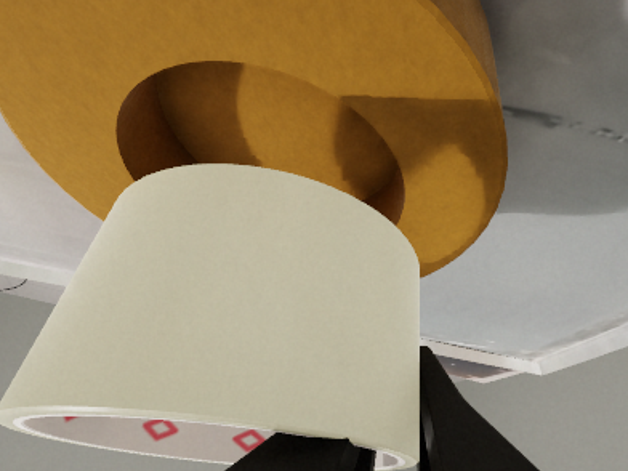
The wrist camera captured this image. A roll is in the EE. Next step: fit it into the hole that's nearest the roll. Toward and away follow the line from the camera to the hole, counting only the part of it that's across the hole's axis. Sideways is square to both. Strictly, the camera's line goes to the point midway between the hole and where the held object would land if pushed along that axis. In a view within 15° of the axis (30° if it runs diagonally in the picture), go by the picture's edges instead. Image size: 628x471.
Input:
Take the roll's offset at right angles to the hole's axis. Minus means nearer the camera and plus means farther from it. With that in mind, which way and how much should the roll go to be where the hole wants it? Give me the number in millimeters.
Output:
-3.1 mm
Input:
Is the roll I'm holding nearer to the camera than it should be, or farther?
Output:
It's farther than it should be.
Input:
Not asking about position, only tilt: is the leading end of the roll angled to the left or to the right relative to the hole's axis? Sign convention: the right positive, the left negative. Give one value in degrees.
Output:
-0.7
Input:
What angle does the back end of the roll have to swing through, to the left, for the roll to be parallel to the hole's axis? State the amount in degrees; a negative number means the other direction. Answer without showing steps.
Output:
+0.7
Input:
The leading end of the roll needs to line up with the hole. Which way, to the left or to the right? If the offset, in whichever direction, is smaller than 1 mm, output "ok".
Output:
Left
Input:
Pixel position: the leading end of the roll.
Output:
[275, 269]
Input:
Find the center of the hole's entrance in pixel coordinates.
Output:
[268, 191]
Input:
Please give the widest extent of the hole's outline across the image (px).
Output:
301 px
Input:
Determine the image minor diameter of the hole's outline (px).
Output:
184 px
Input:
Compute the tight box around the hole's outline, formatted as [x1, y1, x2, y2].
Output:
[116, 61, 404, 263]
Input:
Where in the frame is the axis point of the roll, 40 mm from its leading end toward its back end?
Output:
[239, 413]
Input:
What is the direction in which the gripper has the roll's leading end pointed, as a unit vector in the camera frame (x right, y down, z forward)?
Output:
[0.06, -0.83, 0.55]
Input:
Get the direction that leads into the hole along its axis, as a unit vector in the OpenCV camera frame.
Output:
[0.08, -0.83, 0.55]
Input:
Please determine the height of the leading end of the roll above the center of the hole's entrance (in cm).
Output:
2.48 cm
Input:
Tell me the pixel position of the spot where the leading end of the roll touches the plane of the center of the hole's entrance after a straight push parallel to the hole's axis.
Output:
[291, 204]
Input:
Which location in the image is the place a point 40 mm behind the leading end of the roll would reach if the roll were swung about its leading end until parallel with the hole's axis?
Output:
[237, 413]
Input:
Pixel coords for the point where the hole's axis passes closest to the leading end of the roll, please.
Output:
[248, 257]
